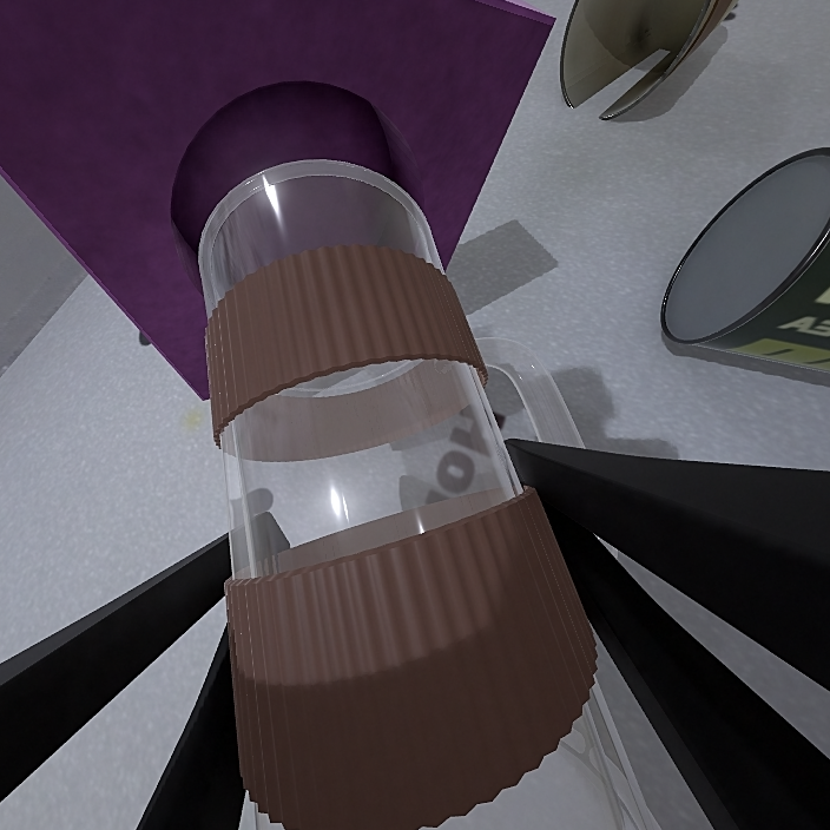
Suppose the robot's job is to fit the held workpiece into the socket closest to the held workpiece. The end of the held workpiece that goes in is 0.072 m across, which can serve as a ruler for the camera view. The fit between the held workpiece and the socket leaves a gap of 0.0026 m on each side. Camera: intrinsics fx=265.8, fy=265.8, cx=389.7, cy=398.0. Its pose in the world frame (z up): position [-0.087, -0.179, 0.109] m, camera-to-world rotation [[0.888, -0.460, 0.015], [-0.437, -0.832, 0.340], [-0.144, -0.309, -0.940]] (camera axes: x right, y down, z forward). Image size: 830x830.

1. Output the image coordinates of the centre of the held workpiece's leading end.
(330, 286)
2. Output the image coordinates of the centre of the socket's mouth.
(320, 255)
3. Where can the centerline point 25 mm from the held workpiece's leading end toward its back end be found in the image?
(345, 348)
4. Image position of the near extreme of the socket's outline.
(238, 96)
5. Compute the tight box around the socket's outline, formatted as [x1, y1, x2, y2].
[171, 82, 423, 337]
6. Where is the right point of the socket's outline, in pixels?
(424, 200)
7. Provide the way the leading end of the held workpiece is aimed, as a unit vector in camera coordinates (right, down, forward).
[-0.26, -0.90, 0.34]
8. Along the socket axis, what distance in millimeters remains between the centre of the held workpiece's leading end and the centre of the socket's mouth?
8.6 mm
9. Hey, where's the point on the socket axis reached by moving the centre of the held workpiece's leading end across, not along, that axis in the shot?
(330, 273)
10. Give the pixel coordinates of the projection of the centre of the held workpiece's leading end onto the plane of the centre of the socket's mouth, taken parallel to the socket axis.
(321, 269)
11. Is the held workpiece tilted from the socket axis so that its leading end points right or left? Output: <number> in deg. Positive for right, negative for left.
+11
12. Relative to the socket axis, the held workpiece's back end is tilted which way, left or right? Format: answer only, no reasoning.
left
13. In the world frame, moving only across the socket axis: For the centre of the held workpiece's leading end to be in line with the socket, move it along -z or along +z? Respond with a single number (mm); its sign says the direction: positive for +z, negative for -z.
+4.9
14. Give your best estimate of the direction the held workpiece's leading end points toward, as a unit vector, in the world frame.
[0.19, 0.98, -0.01]
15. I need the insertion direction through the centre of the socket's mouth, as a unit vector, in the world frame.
[0.00, 1.00, 0.00]
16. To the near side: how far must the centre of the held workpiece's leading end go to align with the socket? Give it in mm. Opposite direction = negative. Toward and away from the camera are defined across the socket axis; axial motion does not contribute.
+4.8
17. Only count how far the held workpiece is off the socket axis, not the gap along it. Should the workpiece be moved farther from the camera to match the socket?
No
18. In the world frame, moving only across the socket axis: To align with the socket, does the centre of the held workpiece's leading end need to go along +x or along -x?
+x
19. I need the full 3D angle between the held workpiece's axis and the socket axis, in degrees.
11°
